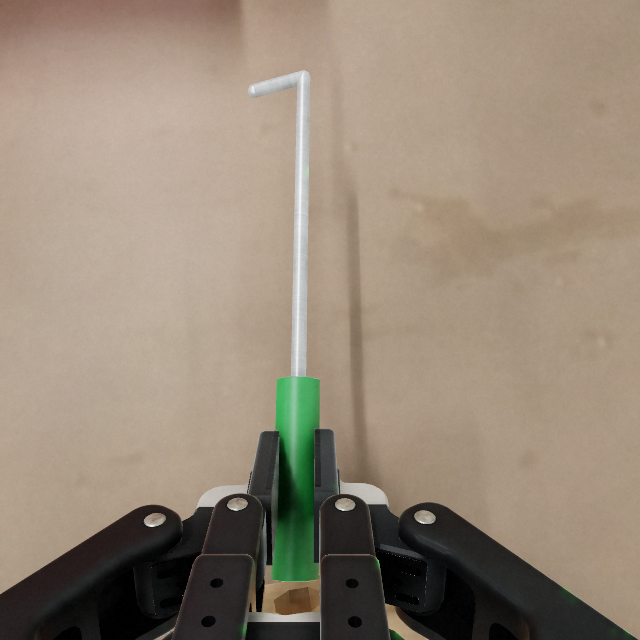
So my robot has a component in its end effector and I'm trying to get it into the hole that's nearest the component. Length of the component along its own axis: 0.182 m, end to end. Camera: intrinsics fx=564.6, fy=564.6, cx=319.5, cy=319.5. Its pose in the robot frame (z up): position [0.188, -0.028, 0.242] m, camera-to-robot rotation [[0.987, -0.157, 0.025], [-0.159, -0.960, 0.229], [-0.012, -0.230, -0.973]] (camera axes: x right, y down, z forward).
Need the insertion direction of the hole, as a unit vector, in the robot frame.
[0.00, -0.97, -0.26]

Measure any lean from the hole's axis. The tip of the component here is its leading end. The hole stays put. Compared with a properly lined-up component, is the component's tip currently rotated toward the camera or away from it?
The tip is rotated 18° toward the camera.

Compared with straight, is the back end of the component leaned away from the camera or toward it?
Away from the camera

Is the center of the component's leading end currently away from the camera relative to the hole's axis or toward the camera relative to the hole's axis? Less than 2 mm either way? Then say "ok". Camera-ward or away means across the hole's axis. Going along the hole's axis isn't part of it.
toward

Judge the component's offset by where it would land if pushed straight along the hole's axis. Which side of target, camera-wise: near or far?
Near.

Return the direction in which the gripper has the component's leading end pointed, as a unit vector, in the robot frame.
[-0.16, -0.98, 0.06]

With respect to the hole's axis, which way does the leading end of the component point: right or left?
left

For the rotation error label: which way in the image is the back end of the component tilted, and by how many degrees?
Right, 11°

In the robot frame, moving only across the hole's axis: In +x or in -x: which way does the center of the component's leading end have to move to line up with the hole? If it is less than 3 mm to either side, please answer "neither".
neither

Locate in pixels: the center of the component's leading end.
(294, 578)

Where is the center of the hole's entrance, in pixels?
(298, 601)

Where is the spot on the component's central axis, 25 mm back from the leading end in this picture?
(296, 491)

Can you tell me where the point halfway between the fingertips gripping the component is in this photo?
(297, 458)

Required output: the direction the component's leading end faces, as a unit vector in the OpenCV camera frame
[-0.01, 0.96, -0.29]

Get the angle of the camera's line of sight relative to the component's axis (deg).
82

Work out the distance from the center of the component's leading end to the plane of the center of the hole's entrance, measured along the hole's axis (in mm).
9.0

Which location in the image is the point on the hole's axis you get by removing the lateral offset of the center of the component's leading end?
(293, 572)

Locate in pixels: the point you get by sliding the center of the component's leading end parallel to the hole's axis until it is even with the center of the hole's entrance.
(299, 607)
